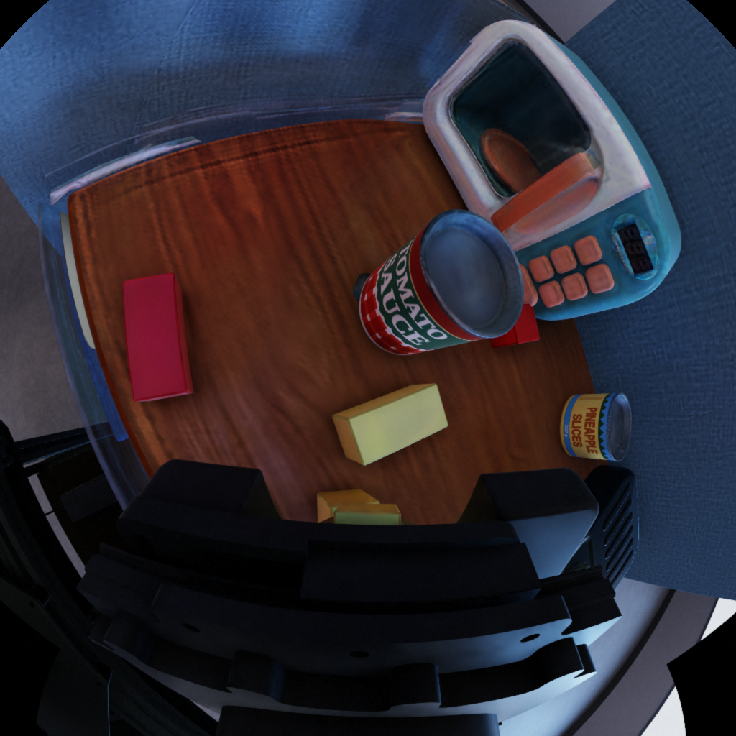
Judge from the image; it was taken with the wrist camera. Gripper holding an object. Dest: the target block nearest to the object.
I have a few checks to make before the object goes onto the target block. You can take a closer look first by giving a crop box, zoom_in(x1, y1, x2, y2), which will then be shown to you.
zoom_in(280, 450, 420, 590)
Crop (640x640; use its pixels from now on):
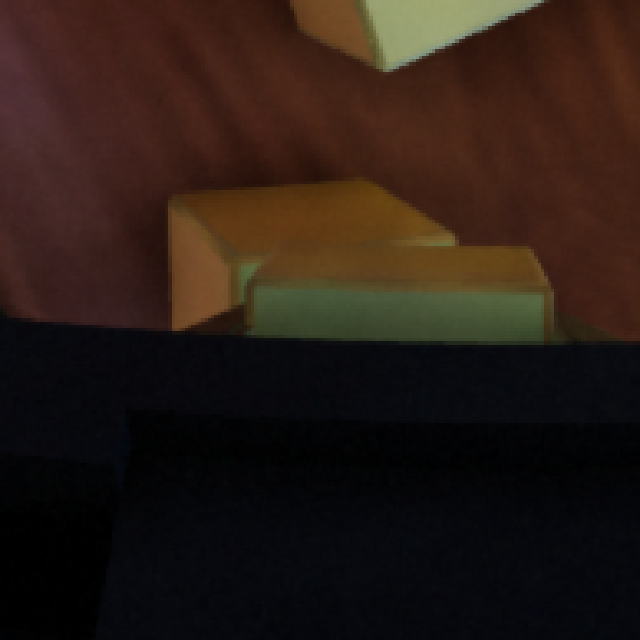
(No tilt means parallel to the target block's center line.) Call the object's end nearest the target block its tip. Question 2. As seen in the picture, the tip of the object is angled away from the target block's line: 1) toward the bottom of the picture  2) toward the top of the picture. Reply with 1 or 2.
1
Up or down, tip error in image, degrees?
Down 10°
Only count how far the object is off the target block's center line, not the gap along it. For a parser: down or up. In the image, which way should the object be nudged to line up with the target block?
down
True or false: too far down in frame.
False
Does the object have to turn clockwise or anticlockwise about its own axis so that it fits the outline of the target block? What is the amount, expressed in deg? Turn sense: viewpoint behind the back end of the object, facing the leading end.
Anticlockwise, 3°
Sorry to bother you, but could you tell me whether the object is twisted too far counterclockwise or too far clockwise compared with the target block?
Clockwise
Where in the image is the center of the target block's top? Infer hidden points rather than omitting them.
(348, 355)
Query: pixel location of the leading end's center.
(402, 371)
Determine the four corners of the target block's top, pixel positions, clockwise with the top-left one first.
(229, 256), (460, 230), (457, 441), (234, 476)
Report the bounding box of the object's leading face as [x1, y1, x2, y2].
[271, 238, 535, 496]
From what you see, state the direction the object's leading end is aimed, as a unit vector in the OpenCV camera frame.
[0.00, 0.26, 0.97]
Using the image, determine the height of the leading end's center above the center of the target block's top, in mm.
16.3 mm
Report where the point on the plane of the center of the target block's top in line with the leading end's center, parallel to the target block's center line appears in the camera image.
(349, 324)
